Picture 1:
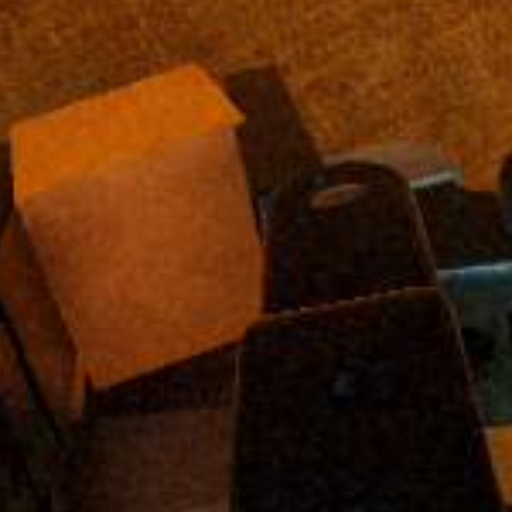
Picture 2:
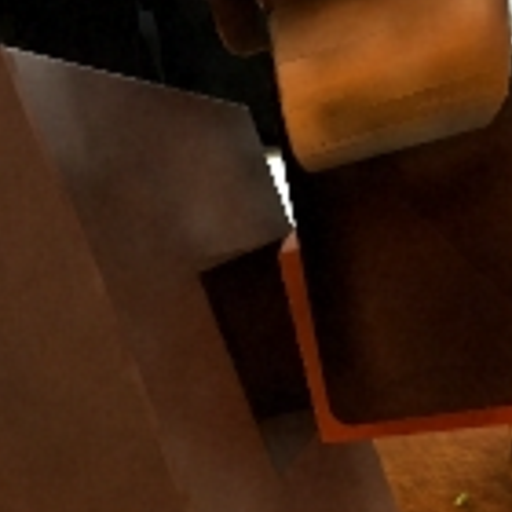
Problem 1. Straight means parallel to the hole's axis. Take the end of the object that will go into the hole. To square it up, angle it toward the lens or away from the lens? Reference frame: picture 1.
Away from the lens

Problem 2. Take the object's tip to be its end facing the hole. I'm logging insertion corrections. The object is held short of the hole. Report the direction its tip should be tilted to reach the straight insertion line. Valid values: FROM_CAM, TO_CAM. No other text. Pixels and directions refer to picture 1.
FROM_CAM

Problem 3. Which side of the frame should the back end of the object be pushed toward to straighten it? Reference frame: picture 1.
Right

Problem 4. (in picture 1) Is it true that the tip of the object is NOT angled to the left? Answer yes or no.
yes

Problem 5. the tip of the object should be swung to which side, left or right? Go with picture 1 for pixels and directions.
left

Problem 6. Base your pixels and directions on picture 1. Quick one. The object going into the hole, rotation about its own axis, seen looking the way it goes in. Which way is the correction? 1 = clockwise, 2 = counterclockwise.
1

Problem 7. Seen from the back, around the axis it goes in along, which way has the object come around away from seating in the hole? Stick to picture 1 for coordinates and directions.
Counterclockwise

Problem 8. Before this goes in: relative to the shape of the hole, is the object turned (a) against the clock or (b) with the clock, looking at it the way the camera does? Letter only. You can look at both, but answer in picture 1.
a

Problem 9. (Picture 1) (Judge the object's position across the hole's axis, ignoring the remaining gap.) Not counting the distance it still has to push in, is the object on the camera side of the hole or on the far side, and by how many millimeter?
On the camera side, 1.9 mm.

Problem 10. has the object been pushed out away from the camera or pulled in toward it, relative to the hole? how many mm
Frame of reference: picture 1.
pulled in toward the camera, 1.9 mm
